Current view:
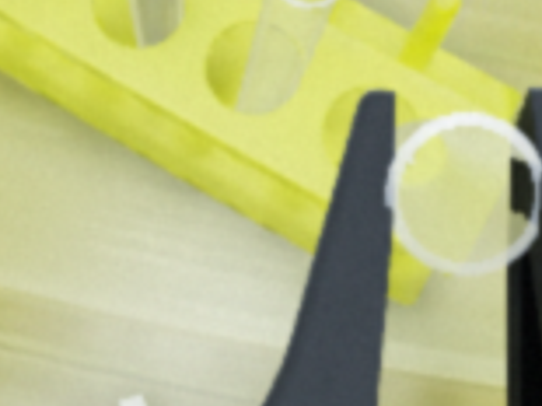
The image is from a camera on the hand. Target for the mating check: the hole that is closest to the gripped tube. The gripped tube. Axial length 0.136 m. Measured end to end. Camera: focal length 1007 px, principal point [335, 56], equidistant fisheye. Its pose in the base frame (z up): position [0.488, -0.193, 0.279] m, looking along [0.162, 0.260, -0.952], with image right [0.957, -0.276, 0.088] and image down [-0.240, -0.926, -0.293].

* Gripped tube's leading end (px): [413, 153]
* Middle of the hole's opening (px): [372, 133]
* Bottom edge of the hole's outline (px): [373, 182]
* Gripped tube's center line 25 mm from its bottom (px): [417, 157]
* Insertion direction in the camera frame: [-0.09, 0.29, 0.95]
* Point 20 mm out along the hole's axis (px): [384, 113]
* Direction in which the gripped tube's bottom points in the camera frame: [0.04, 0.07, 1.00]
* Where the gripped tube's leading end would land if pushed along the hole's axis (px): [407, 161]
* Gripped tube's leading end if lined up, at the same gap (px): [377, 125]

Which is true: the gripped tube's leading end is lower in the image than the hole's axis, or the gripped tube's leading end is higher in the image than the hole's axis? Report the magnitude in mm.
Lower, 6.4 mm

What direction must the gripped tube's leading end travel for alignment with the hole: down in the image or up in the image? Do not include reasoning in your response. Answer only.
Up

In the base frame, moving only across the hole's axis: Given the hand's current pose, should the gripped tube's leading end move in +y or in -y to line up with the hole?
+y

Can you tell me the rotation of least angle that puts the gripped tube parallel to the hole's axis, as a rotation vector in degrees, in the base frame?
[-11, 11, 0]

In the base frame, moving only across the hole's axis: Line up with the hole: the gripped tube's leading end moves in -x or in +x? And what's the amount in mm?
-x, 6.0 mm

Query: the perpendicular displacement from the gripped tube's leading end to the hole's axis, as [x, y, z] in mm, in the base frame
[-6.0, 8.4, 0.0]

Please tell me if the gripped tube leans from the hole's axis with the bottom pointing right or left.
Right

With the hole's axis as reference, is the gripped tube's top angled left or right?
Left

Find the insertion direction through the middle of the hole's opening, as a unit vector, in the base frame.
[0.00, 0.00, -1.00]

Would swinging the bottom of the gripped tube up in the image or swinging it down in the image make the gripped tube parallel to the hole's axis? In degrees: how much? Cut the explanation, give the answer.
Down, 13°
